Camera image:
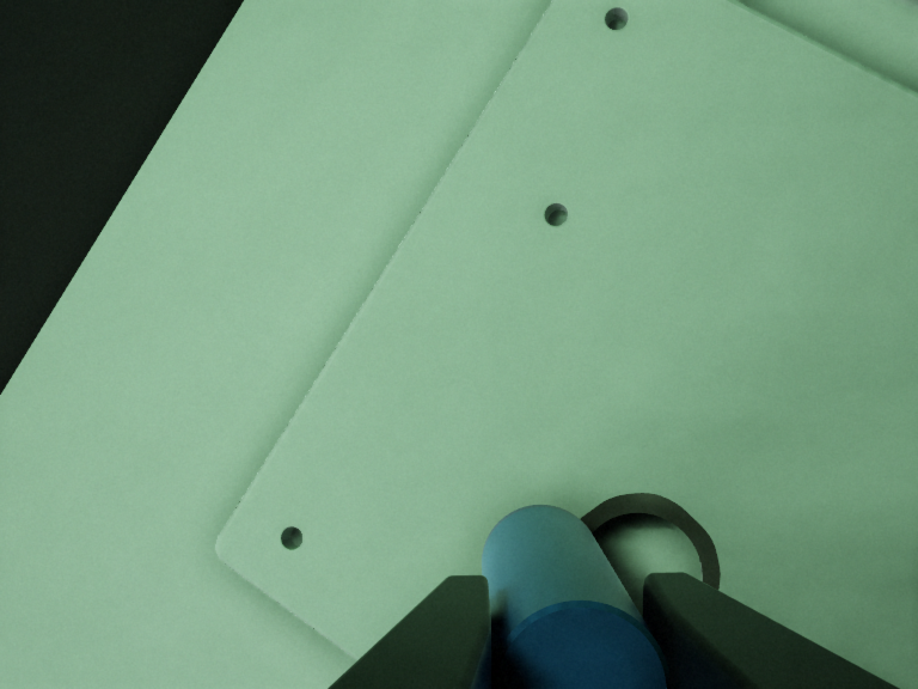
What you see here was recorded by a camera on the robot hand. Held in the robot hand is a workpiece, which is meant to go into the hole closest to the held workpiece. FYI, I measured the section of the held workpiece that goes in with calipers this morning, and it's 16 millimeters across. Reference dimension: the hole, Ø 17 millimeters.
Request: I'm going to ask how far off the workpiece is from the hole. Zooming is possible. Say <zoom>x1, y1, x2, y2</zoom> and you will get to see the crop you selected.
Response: <zoom>320, 249, 760, 689</zoom>
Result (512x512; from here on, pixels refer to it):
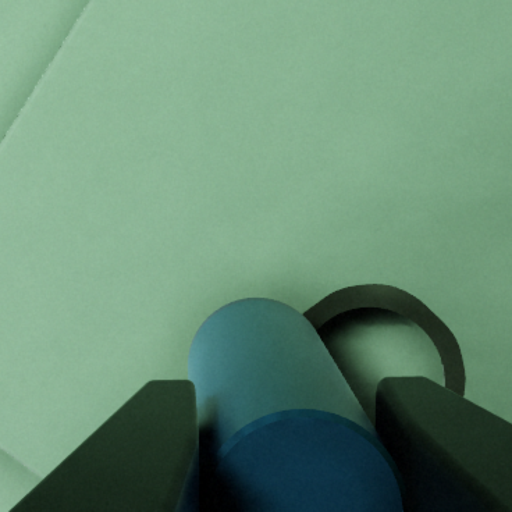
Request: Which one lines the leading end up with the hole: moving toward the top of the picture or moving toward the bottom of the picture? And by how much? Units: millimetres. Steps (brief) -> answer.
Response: Leading end at (256, 365), hole at (371, 380)
Gap along the axis ≈ 5.7 mm
Pushed straight in, it lands at (261, 360)
Its miss has a component of 17.6 px toward the top of the picture
Scale that way ≈ 8.48 px/mm
Offset = 17.6 / 8.48 = 2.1 mm
Answer: 2.1 mm down
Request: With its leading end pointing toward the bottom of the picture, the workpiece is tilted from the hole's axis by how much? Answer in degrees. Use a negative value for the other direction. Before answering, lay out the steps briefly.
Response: Leading end at (256, 365)
30 mm back along its center line: (279, 439)
If it were straight, that would be at (219, 400)
The difference has a component of 38.4 px toward the bottom of the picture
At about 11.12 px/mm, that's 38.4 / 11.12 = 3.5 mm
Its rear end leans asin(3.5 / 30) = 7° that way, so its leading end points toward the top of the picture
Answer: -7
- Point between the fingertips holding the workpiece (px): (269, 438)
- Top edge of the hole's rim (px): (369, 306)
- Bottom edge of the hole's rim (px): (372, 454)
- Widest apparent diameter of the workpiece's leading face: 138 px
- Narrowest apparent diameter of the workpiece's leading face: 136 px
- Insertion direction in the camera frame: [0.19, 0.10, 0.98]
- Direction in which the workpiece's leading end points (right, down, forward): [0.01, -0.01, 1.00]
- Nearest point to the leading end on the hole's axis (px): (369, 386)
